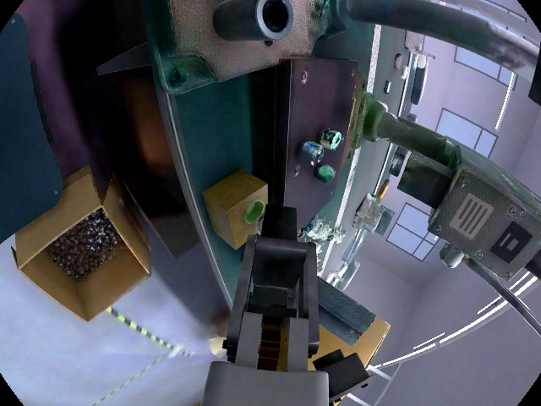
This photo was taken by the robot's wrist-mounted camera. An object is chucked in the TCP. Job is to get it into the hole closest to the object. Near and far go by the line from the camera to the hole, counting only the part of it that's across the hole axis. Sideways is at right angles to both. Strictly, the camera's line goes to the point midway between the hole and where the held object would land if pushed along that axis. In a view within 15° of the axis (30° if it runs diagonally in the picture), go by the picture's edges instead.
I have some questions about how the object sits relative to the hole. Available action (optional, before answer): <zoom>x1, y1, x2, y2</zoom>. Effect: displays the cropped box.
<zoom>190, 150, 290, 250</zoom>
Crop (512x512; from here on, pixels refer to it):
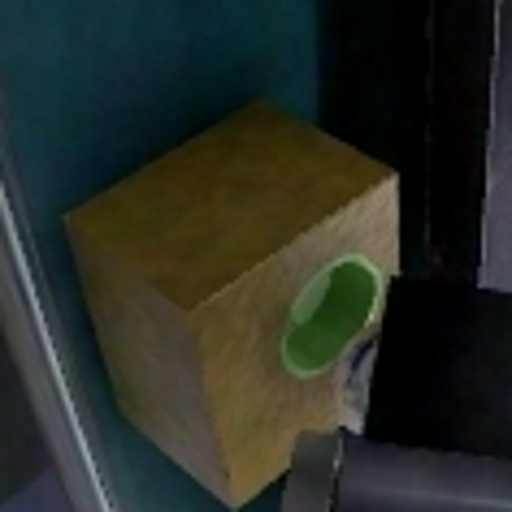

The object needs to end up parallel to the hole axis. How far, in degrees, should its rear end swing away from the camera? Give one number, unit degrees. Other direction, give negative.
-4

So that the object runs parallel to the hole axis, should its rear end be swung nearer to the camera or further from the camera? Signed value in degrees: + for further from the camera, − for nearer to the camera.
-4

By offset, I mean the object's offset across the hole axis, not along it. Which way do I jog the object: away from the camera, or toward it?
away

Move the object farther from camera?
Yes
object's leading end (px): (354, 358)
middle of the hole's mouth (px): (332, 316)
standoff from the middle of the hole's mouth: 10.2 mm
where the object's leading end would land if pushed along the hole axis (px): (309, 327)
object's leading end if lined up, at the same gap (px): (377, 346)
